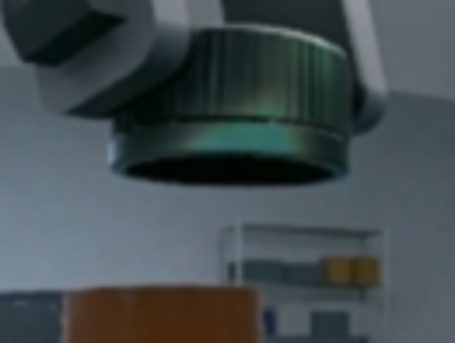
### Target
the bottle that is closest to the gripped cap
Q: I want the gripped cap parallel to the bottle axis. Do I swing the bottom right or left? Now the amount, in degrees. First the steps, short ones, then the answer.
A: Bottom at [229, 172]
10 mm back along its center line: [229, 98]
If it were straight, that would be at [227, 99]
The difference has a component of 1.8 px right
At about 7.75 px/mm, that's 1.8 / 7.75 = 0.2 mm
Its rear end leans asin(0.2 / 10) = 1° that way, so its bottom points left
So: Right, 1 deg
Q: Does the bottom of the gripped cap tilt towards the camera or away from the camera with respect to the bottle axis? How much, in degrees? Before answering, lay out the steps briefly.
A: Bottom at [229, 172]
10 mm back along its center line: [229, 98]
If it were straight, that would be at [227, 99]
The difference has a component of 0.6 px towards the camera
At about 1.97 px/mm, that's 0.6 / 1.97 = 0.3 mm
Its rear end leans asin(0.3 / 10) = 2° that way, so its bottom points away from the camera
So: Away, 2 deg
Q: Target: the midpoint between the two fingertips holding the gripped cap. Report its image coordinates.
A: [221, 71]
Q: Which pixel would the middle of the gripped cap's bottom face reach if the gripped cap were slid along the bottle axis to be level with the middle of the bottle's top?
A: [231, 291]
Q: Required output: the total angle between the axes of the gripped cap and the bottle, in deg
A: 2 deg
